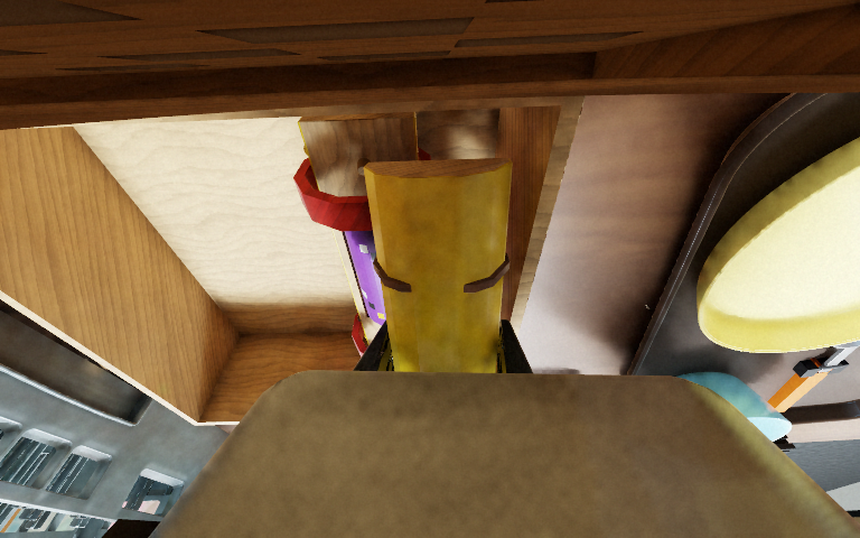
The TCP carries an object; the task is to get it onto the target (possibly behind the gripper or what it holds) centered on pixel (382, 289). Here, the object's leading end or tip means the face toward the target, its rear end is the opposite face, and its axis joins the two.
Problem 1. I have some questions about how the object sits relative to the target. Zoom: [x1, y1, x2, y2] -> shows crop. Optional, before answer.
[240, 110, 630, 500]
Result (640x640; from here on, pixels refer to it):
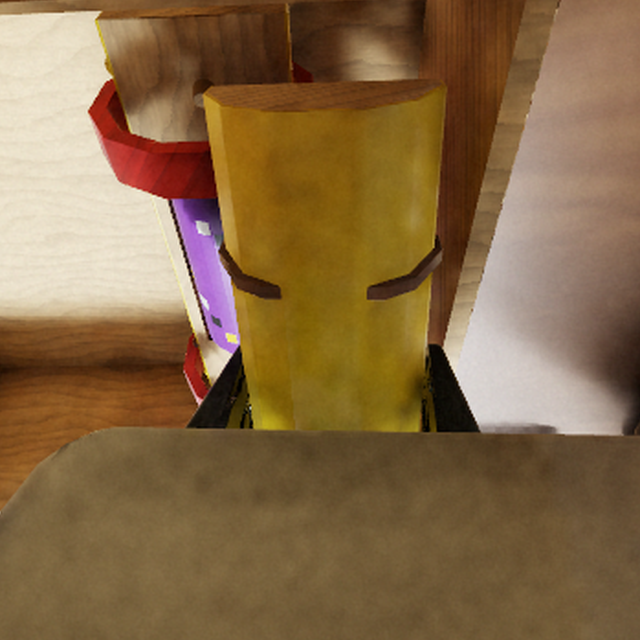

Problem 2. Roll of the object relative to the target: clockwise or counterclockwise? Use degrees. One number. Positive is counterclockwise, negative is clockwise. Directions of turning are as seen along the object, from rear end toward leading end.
+1

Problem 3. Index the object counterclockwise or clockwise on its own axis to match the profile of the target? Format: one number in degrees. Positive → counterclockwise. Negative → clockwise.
-1

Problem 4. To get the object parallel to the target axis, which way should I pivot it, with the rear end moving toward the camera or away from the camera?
away

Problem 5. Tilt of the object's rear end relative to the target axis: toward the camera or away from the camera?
toward

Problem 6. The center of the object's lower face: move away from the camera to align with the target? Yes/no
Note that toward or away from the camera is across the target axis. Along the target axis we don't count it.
yes

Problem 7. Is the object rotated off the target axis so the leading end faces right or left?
right

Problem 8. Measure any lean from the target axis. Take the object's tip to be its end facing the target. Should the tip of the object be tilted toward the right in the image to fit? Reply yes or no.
no

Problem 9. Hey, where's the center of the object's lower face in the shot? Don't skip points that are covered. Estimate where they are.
[334, 389]

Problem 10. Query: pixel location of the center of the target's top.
[234, 295]

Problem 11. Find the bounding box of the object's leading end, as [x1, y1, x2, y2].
[202, 77, 452, 563]

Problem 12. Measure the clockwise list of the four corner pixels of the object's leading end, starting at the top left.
[202, 86], [452, 77], [411, 563], [272, 555]

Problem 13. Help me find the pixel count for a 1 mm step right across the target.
3.4

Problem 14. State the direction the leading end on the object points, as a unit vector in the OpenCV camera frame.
[0.08, -0.51, 0.86]

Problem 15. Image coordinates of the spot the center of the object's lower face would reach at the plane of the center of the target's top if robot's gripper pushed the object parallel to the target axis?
[330, 294]
